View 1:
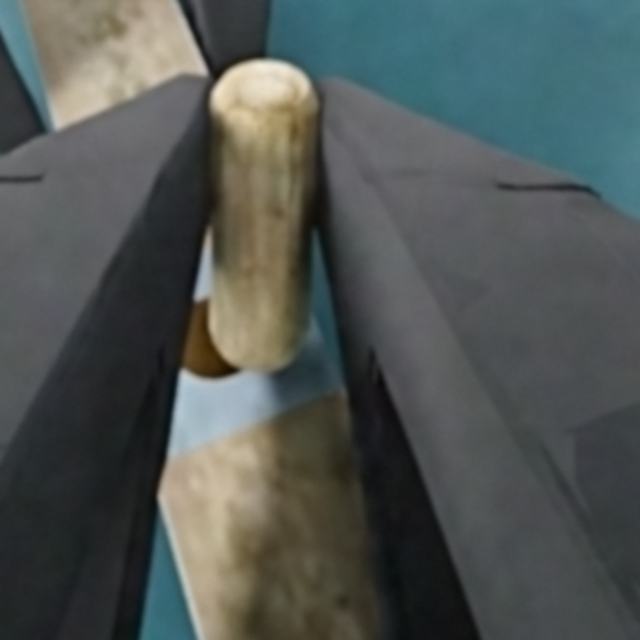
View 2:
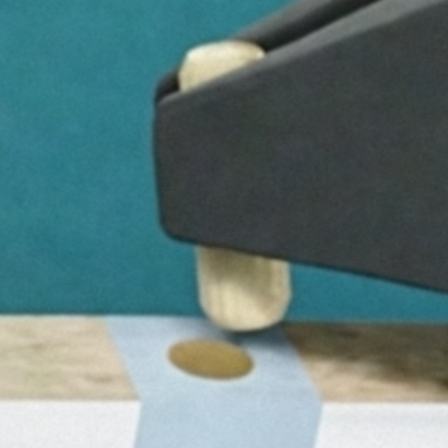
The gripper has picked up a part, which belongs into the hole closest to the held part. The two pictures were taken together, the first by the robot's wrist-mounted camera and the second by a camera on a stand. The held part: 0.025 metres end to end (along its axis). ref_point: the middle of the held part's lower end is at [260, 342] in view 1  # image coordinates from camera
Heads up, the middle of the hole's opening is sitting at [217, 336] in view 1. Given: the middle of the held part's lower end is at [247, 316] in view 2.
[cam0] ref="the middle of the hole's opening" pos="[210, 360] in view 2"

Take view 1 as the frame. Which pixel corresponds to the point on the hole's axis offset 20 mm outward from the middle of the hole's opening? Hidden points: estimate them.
[186, 184]
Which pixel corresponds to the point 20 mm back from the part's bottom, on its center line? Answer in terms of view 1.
[263, 139]
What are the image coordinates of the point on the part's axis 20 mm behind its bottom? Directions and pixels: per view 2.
[228, 105]
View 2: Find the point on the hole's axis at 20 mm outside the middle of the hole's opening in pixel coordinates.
[239, 159]
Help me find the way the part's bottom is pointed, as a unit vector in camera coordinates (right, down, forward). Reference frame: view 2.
[0.08, 0.93, 0.36]
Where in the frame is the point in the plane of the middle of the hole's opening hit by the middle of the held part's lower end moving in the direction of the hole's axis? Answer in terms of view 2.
[242, 345]
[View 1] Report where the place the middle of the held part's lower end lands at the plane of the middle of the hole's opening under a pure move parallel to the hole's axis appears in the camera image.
[263, 361]
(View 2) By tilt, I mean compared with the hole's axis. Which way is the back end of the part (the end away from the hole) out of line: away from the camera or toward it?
Away from the camera
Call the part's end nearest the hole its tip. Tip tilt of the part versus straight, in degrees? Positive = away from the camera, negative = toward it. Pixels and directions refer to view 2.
-6.5°
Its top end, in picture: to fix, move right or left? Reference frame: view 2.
right
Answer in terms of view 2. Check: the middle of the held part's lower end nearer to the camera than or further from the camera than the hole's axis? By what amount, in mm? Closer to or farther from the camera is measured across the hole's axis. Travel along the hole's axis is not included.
further, 4 mm
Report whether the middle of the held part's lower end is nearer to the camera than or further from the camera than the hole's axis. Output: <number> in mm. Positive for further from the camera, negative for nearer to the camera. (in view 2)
4
